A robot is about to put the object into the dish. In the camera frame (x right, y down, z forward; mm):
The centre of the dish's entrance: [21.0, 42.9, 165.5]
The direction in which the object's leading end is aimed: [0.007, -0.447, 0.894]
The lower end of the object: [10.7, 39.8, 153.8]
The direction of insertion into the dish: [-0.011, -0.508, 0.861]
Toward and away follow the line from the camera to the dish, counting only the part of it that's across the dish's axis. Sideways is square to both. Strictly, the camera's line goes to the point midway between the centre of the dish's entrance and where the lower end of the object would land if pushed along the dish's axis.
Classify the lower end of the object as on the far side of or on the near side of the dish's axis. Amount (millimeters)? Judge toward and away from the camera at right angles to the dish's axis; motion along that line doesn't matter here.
Near side, 10.0 mm

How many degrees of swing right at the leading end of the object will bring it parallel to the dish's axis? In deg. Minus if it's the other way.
0

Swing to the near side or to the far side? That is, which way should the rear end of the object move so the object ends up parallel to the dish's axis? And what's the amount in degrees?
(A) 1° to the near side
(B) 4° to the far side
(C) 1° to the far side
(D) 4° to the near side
B

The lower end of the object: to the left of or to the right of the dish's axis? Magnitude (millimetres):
Left, 9.0 mm
